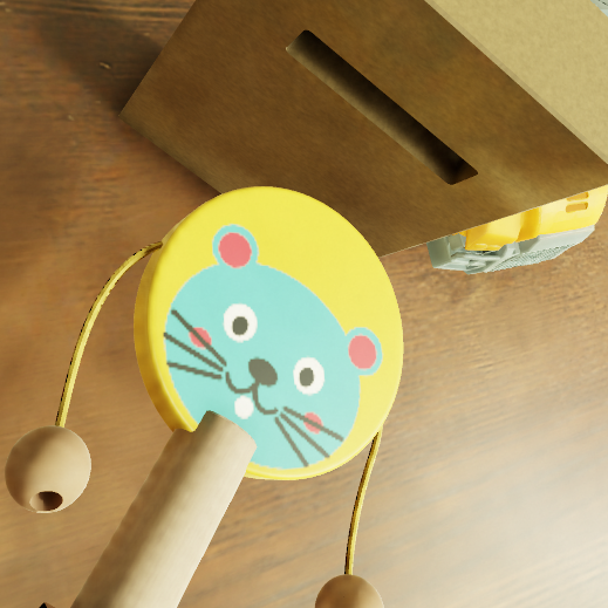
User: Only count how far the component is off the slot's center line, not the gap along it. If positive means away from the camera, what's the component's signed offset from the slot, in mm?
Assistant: +15.2 mm
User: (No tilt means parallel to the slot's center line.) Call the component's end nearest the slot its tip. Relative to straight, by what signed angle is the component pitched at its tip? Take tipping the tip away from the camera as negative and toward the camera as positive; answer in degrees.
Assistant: -6°
